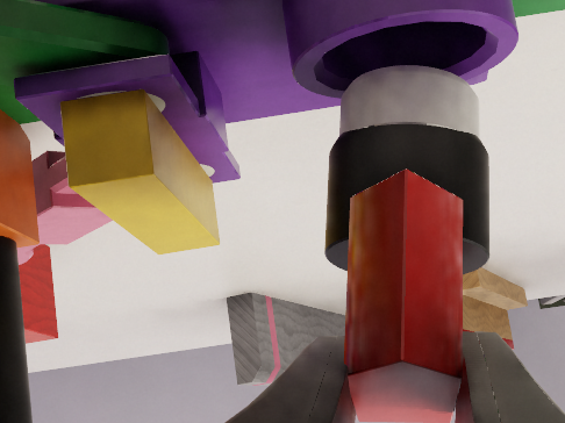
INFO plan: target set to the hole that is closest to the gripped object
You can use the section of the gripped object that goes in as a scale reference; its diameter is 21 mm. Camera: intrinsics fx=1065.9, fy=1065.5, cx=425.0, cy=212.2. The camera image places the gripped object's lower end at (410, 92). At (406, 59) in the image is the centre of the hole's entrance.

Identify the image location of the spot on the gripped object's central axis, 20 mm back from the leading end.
(407, 216)
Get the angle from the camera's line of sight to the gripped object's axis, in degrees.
64
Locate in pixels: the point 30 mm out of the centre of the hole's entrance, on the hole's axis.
(440, 256)
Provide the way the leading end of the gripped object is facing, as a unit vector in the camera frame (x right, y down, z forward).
[0.01, -0.94, 0.33]
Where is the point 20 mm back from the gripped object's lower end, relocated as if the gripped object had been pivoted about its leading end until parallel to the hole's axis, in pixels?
(432, 219)
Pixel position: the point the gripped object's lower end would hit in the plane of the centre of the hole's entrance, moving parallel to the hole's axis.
(406, 70)
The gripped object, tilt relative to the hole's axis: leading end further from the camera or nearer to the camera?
Further
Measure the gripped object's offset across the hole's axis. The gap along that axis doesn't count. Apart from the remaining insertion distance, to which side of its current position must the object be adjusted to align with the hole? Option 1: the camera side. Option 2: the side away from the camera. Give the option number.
1
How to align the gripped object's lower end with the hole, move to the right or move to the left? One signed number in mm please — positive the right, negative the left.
+0.3
